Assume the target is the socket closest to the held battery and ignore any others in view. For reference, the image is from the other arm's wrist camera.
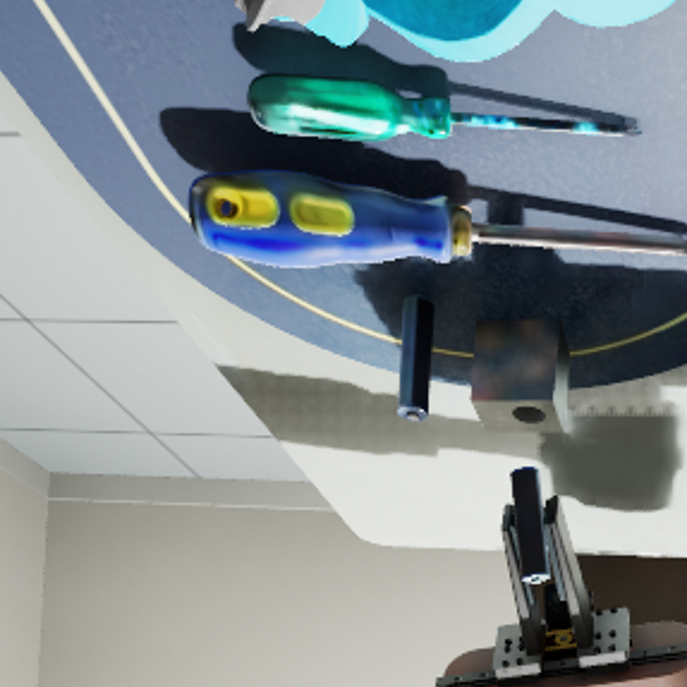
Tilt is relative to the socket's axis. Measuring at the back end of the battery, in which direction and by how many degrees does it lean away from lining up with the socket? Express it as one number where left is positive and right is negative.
-12.0°

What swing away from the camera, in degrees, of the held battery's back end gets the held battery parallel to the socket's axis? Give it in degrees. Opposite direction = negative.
-6.4

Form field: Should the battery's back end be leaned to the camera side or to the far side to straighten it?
The back end should be leaned 6.4° to the camera side.

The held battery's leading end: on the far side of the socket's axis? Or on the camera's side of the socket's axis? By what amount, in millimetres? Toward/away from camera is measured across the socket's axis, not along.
Unclear from this view: somewhere between 9.0 mm to the camera's side and 1.0 mm to the far side. I'd look again from closer, or from another side.

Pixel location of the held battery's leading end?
x=524, y=470

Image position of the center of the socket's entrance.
x=529, y=414

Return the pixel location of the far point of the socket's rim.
x=528, y=423

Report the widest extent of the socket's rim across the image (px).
33 px

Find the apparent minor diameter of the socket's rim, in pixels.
17 px

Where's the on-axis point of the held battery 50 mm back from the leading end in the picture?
x=536, y=581

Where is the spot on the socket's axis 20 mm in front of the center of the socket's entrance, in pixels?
x=525, y=458

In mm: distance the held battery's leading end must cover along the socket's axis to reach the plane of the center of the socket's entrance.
26.5 mm

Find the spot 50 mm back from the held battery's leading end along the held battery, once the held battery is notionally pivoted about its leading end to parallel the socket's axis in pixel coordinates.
x=515, y=578

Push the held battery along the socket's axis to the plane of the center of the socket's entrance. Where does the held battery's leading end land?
x=529, y=413
